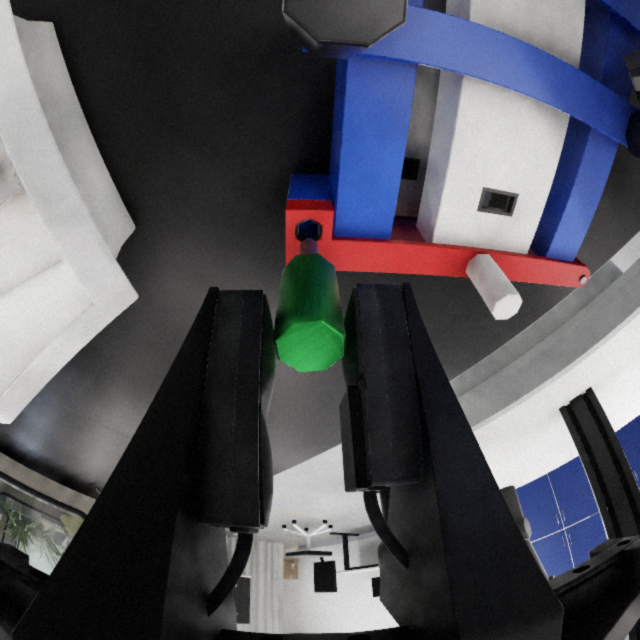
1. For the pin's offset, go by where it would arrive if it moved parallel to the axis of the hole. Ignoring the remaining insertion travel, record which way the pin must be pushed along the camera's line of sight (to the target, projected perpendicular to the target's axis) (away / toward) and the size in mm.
Toward, 2 mm

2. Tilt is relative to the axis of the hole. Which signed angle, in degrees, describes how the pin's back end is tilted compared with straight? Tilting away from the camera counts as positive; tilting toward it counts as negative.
-5°

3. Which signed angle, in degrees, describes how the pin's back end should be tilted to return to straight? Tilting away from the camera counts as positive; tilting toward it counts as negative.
+5°

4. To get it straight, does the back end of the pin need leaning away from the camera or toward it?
Away from the camera
